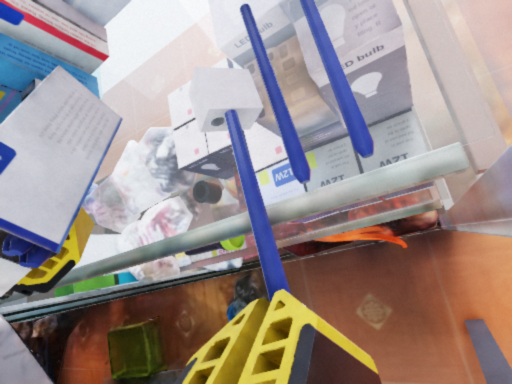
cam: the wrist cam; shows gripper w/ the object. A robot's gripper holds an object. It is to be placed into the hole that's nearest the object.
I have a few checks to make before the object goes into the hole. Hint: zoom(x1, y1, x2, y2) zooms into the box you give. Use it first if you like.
zoom(180, 70, 280, 170)
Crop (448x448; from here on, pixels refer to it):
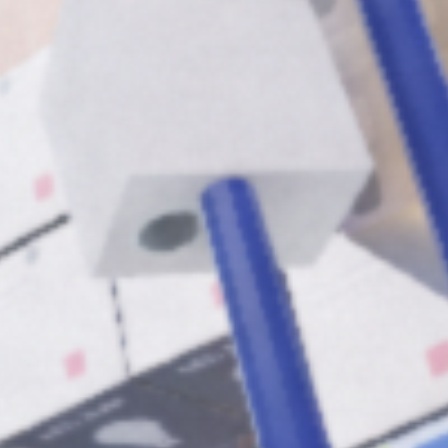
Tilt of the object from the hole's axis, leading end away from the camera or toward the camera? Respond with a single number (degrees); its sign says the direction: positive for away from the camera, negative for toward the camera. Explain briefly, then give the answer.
If it were straight, the object would be seen about 57° from end-on
It's seen about 49° from end-on
Its back end leans 57 - 49 = 8° toward the camera, so its leading end points away from the camera
=> 8
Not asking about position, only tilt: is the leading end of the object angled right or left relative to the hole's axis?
right
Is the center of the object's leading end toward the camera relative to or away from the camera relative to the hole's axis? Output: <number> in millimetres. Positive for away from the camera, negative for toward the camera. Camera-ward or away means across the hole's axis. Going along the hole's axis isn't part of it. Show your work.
Leading end at (227, 198), hole at (170, 232)
Gap along the axis ≈ 2.0 mm
Pushed straight in, it lands at (223, 186)
Its miss has a component of 27.1 px toward the camera
Scale that way ≈ 4.1 px/mm
Offset = 27.1 / 4.1 = 6.6 mm
=> -6.6
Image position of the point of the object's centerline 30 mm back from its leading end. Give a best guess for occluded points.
(276, 378)
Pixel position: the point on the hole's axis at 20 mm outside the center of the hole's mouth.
(210, 354)
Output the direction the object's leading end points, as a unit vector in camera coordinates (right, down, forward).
[-0.24, -0.87, 0.43]
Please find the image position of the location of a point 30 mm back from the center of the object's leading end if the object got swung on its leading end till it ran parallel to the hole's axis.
(294, 389)
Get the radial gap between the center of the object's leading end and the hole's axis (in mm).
11.1 mm
